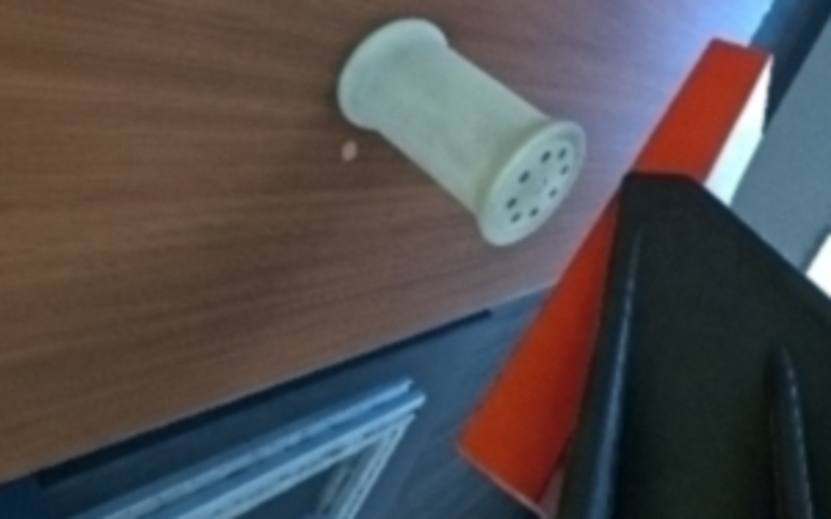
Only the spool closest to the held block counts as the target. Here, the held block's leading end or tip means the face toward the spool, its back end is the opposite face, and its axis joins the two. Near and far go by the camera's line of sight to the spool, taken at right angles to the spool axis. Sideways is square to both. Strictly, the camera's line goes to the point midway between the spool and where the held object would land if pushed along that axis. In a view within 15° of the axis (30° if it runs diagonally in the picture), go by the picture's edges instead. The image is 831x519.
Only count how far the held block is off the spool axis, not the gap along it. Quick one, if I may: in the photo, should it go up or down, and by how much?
Down, 2.8 mm
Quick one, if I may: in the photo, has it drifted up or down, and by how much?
Up, 2.8 mm
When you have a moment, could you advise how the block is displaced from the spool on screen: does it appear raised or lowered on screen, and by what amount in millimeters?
Raised, 2.8 mm
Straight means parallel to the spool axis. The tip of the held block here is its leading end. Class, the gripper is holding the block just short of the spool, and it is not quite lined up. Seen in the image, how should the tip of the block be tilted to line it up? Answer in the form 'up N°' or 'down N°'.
up 11°
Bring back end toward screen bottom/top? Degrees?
Toward screen bottom, 11°
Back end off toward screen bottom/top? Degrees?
Toward screen top, 11°
